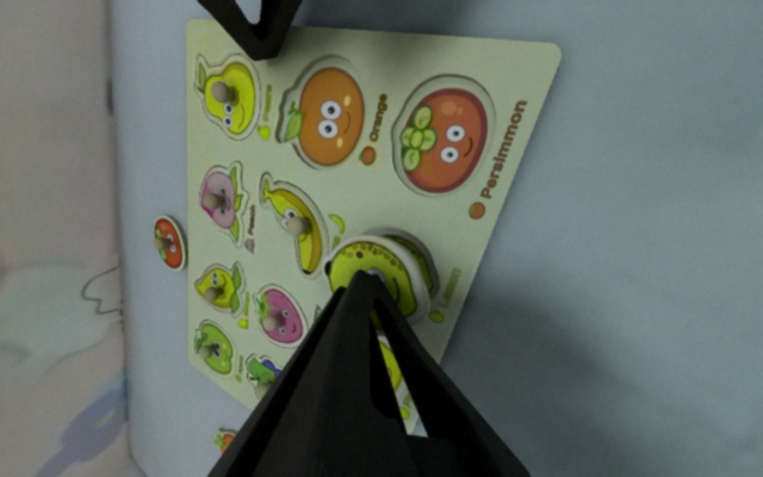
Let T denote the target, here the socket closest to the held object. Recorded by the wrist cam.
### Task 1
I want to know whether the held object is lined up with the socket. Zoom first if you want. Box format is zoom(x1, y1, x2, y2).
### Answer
zoom(310, 220, 480, 390)
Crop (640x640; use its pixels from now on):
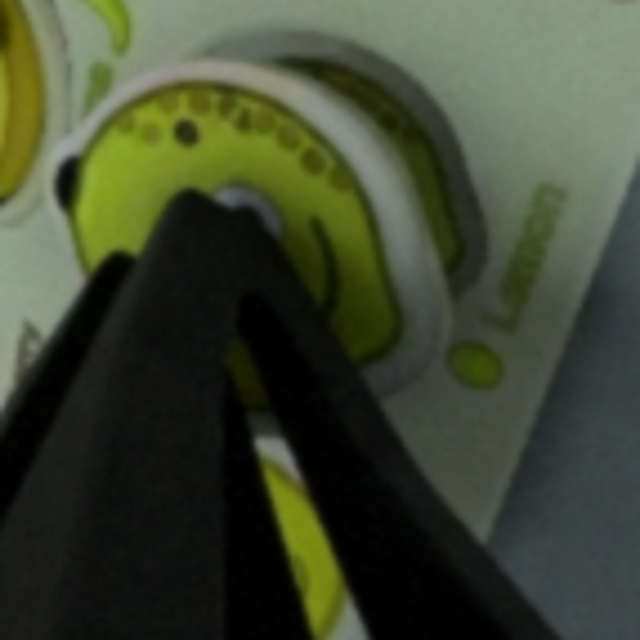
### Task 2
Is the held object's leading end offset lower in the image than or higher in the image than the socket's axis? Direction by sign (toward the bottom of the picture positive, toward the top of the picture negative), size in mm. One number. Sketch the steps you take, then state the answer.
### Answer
Leading end at (239, 242), socket at (298, 191)
Gap along the axis ≈ 21.6 mm
Pushed straight in, it lands at (297, 191)
Its miss has a component of 0.2 px toward the bottom of the picture
Scale that way ≈ 6.22 px/mm
Offset = 0.2 / 6.22 = 0.0 mm
Answer: 0.0
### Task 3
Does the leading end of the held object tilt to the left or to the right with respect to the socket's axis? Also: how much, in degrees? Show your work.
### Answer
Leading end at (239, 242)
10 mm back along its center line: (202, 268)
If it were straight, that would be at (205, 272)
The difference has a component of 3.0 px to the left
At about 7.51 px/mm, that's 3.0 / 7.51 = 0.4 mm
Its rear end leans asin(0.4 / 10) = 2° that way, so its leading end points to the right
Answer: Right, 2 degrees
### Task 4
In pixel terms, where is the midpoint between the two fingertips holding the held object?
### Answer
(186, 243)
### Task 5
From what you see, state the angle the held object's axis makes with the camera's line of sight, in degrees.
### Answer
33 degrees
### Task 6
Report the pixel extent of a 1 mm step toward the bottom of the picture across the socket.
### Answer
6.2
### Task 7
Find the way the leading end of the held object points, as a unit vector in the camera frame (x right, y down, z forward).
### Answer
[0.42, -0.14, 0.90]
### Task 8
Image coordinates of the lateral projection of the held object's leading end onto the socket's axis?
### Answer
(240, 242)
